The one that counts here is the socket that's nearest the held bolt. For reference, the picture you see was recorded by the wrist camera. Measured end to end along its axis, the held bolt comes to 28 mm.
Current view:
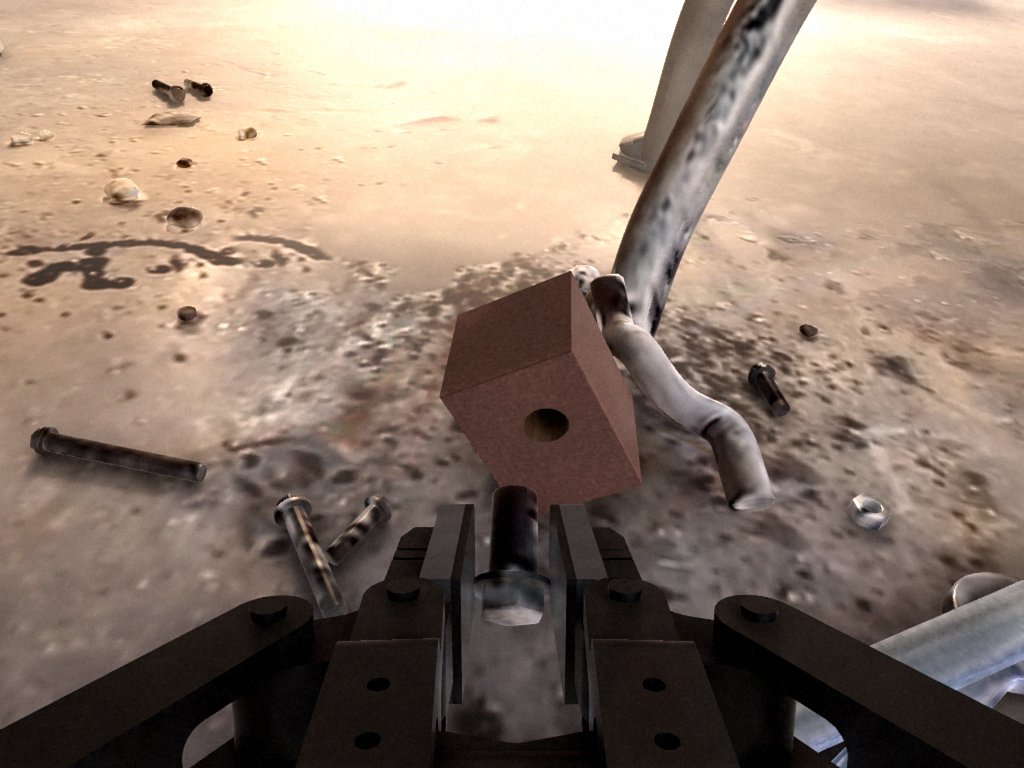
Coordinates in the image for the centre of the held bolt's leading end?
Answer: (515, 494)

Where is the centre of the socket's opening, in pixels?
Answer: (546, 425)

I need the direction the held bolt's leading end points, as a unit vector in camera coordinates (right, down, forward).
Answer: [0.05, -0.80, 0.59]

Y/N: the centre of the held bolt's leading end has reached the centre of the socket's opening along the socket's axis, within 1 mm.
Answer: No

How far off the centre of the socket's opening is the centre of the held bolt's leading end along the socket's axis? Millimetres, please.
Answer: 27.3 mm

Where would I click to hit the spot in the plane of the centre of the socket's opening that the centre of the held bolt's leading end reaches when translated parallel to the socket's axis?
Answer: (521, 417)

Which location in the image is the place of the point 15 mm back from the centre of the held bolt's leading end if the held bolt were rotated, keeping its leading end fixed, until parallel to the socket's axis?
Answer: (511, 546)

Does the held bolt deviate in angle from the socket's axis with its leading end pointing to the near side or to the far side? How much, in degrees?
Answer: Near side, 16.6 degrees

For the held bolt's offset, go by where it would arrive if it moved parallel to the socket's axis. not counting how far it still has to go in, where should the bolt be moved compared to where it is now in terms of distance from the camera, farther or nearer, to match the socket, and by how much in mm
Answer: farther, 2.0 mm
